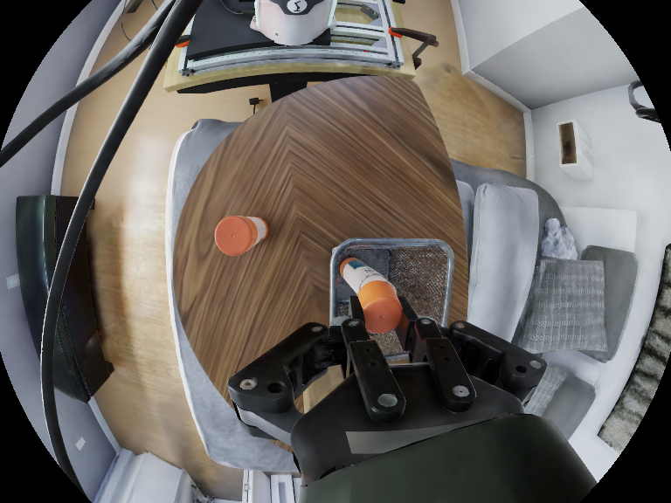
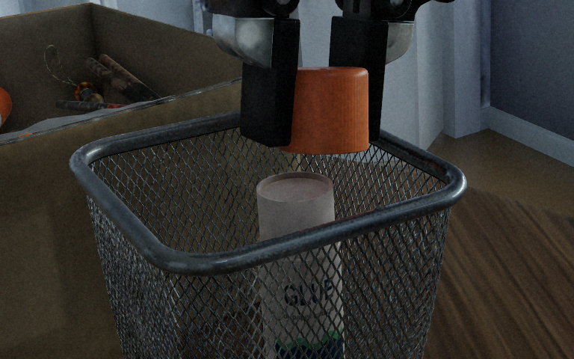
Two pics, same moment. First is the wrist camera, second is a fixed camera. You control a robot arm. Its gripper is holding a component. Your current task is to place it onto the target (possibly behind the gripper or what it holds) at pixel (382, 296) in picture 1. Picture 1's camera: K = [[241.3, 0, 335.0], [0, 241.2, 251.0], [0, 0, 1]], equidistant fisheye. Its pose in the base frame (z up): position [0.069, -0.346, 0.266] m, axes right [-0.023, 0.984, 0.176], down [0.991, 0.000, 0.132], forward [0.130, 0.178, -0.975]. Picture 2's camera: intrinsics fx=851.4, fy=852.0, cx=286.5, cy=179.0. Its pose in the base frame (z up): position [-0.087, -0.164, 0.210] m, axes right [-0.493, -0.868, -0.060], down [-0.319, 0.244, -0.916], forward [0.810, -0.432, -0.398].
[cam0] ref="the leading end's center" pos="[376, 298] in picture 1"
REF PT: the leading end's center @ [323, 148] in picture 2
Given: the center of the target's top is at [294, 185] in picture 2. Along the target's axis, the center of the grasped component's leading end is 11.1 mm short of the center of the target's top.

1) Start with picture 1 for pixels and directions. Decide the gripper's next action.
Swing the component's back end 9° right and 11° up in the image, pivoting on its leading end. Shift the component 0.0092 m right and 0.0031 m down in the image. Then guide it straight on.
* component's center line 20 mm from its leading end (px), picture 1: [381, 313]
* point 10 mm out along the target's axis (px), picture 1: [387, 300]
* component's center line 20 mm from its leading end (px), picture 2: [323, 83]
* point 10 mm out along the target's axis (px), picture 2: [292, 156]
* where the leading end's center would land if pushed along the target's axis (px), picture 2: [324, 181]
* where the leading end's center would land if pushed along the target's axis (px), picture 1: [371, 293]
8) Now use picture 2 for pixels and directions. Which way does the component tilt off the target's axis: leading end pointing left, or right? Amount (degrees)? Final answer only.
left, 3°
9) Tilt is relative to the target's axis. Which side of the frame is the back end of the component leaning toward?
Right
